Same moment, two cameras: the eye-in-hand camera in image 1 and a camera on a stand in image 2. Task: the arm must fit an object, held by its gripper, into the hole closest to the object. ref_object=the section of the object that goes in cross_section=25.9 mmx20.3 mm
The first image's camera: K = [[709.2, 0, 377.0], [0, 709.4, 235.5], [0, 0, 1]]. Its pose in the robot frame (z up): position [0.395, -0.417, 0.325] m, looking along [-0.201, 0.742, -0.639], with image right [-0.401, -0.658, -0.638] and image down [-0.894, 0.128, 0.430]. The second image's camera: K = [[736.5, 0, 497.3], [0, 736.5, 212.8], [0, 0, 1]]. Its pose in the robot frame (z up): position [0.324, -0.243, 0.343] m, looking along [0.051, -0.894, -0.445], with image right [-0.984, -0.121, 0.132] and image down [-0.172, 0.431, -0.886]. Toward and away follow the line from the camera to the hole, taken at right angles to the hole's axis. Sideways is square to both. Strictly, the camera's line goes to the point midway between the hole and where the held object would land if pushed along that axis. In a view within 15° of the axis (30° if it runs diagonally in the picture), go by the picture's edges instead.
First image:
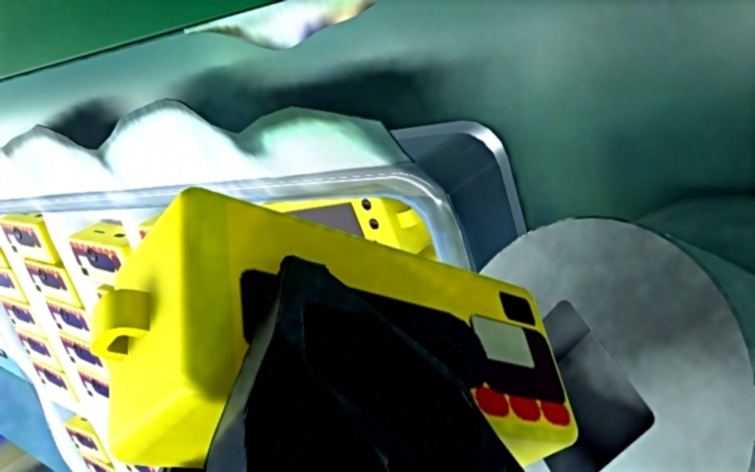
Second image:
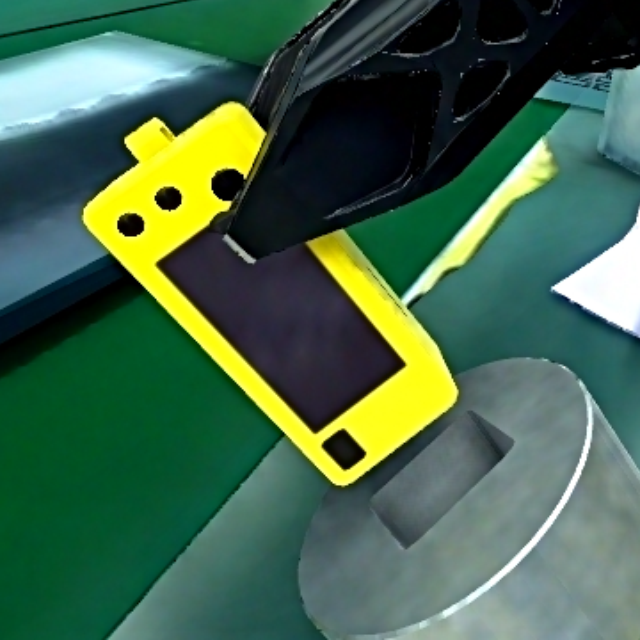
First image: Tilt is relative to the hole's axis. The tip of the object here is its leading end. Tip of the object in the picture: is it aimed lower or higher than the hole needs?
lower
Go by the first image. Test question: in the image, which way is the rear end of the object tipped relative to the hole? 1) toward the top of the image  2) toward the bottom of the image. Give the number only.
1
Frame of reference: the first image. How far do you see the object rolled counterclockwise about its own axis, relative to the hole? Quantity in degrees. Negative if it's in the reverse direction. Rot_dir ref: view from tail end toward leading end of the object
-15
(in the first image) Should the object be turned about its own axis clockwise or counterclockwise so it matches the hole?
counterclockwise
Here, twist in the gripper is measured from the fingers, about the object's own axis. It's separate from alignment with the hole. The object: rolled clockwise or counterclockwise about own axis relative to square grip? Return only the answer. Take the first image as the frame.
clockwise
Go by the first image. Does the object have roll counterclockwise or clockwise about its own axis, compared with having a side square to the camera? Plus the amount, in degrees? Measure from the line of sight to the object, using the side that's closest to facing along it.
counterclockwise, 31°
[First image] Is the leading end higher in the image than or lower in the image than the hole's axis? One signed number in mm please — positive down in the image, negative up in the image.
0
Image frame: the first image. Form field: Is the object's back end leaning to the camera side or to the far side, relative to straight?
The back end leans 3° to the far side.
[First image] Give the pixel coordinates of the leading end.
(511,386)
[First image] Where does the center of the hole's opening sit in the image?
(566,393)
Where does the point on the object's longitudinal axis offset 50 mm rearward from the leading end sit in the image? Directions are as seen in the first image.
(230,335)
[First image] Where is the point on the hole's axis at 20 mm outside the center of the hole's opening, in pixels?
(490,384)
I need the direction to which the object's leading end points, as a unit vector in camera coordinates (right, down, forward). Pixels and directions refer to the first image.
[0.77, 0.25, 0.59]
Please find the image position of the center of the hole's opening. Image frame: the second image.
(439,473)
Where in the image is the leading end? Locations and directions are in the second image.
(395,417)
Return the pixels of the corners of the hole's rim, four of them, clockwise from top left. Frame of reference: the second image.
(366,502), (468,408), (518,443), (403,554)
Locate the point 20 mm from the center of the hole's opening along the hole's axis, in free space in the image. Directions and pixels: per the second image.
(380,396)
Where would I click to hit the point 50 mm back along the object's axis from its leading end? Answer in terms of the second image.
(208,204)
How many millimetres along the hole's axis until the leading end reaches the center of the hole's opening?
15 mm
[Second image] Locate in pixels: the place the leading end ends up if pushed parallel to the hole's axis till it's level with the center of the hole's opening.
(439,474)
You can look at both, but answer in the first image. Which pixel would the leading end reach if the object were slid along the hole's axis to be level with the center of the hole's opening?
(565,393)
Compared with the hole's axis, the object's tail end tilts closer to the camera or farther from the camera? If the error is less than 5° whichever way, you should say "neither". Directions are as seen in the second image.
neither
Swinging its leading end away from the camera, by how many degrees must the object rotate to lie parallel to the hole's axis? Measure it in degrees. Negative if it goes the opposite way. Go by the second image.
-1
